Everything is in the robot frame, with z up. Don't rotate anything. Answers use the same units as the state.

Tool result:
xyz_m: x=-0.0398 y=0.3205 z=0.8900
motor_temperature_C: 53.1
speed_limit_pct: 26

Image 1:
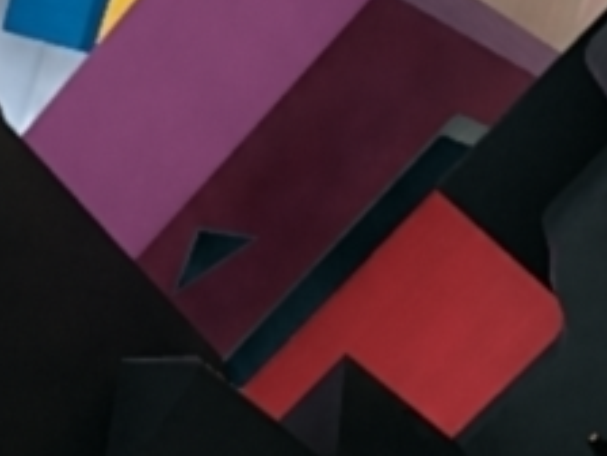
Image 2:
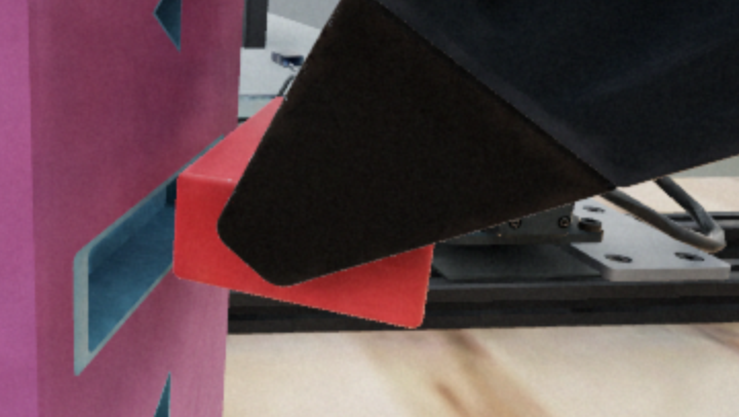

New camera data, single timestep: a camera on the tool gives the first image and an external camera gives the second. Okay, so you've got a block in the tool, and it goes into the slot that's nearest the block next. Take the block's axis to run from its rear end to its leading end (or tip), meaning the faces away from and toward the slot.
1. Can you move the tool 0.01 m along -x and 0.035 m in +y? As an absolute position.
x=-0.0498 y=0.3555 z=0.8900

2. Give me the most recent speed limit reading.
26%
